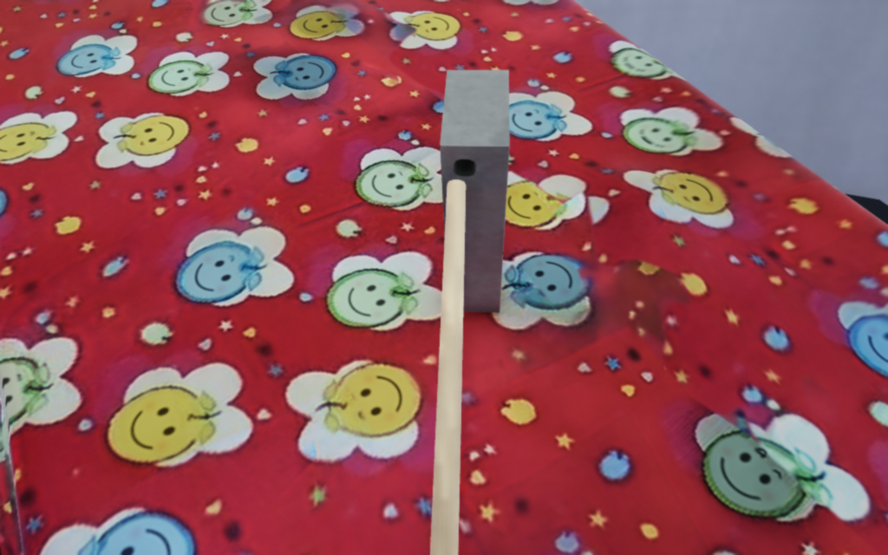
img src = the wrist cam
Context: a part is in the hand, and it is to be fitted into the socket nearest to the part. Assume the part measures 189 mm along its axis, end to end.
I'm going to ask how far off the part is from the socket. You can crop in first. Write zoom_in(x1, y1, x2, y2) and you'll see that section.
zoom_in(370, 120, 530, 280)
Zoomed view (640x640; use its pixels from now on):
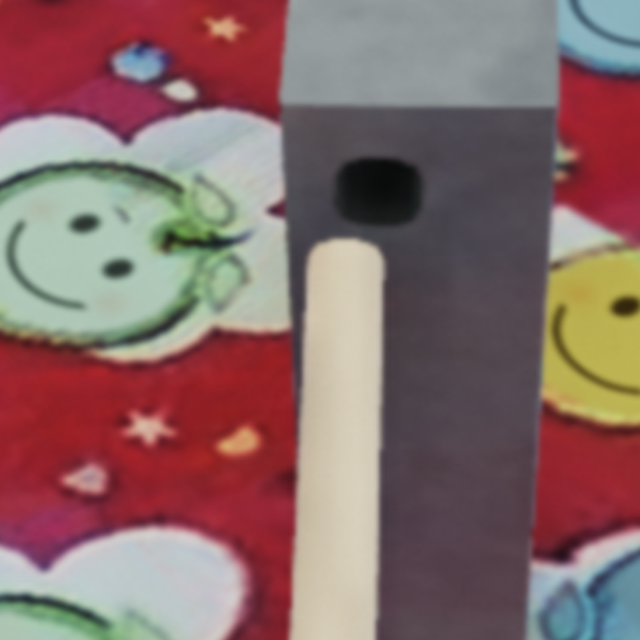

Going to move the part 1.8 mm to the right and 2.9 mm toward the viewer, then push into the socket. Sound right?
Not yet. That move goes the wrong way. Shift the part 1.8 mm to the right and 2.9 mm away from the viewer. Then guide it straight in.
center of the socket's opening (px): x=378, y=192
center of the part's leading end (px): x=345, y=262
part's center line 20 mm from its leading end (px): x=337, y=496
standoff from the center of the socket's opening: 10.1 mm
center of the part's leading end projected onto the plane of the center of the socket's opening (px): x=352, y=156
